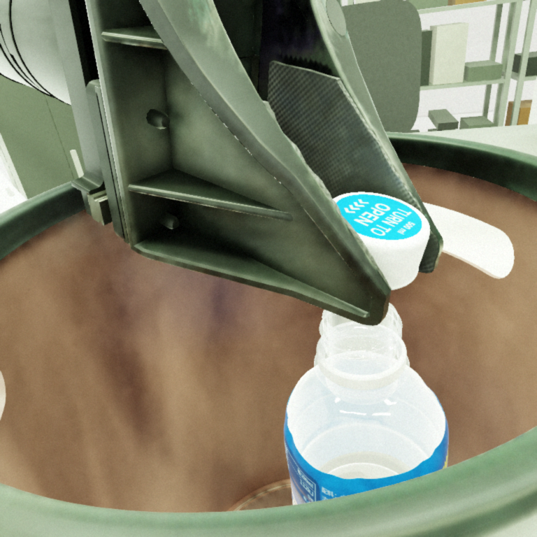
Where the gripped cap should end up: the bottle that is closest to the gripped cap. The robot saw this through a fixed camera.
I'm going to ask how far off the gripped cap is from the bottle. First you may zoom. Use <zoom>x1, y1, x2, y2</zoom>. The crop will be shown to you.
<zoom>290, 230, 480, 420</zoom>
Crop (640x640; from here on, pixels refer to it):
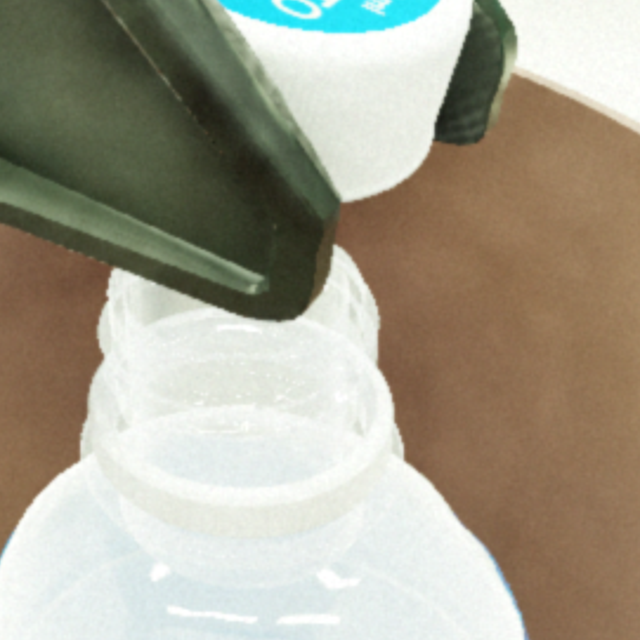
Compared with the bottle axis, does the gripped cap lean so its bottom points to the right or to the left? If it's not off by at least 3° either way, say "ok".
Left
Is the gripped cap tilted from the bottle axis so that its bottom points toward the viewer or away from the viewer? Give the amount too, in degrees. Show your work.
If it were straight, the gripped cap would be seen about 61° from end-on
It's seen about 56° from end-on
Its top leans 61 - 56 = 5° toward the viewer, so its bottom points away from the viewer
Answer: 5° away
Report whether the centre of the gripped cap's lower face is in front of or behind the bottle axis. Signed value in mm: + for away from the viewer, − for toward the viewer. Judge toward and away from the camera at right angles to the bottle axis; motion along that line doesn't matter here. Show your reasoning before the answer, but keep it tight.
Bottom at (255, 93), bottle at (234, 282)
Gap along the axis ≈ 21.8 mm
Pushed straight on, it lands at (255, 288)
Its miss has a component of 5.7 px toward the viewer
Scale that way ≈ 6.07 px/mm
Offset = 5.7 / 6.07 = 0.9 mm
Answer: -0.9
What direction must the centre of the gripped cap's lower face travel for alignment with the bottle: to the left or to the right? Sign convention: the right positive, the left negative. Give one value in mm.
-2.0
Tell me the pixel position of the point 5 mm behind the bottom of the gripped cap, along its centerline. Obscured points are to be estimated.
(267, 47)
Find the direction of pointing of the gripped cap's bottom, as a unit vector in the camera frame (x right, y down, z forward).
[-0.07, 0.79, 0.61]
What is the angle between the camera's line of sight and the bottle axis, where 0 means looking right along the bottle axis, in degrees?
54
